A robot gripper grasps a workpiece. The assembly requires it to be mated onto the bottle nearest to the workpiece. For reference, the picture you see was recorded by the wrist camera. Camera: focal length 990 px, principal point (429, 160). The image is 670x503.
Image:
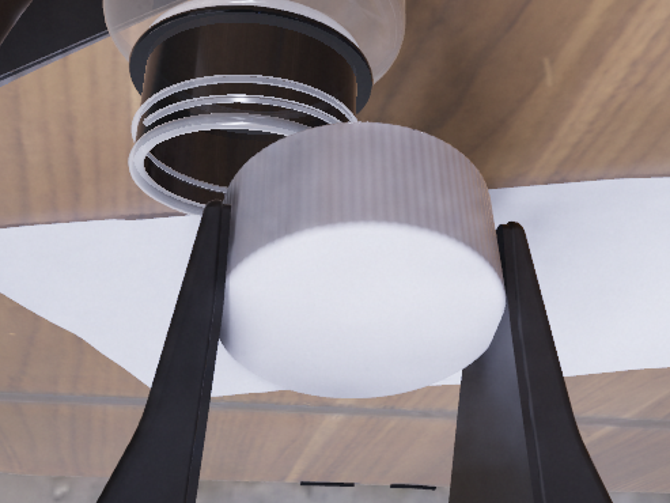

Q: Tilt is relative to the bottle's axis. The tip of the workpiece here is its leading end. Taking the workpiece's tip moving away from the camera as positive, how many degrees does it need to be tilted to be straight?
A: -17°
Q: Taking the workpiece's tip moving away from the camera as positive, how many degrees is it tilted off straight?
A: 17°
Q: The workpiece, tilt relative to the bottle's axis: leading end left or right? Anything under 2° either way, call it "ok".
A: ok
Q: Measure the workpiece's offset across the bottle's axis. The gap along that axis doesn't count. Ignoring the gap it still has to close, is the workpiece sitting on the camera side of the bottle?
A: Yes
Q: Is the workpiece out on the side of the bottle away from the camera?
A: No
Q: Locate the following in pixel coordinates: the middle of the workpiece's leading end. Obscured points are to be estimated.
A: (352, 212)
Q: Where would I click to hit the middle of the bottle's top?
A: (244, 180)
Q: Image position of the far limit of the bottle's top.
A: (247, 227)
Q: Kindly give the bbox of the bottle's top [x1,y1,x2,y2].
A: [127, 123, 358, 227]
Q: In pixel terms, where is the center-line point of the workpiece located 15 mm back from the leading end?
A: (355, 299)
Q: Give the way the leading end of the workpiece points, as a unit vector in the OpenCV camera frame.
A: [-0.08, -0.71, 0.70]
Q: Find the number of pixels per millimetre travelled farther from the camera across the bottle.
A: 3.1
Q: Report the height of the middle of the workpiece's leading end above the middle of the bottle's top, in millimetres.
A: 7.1 mm
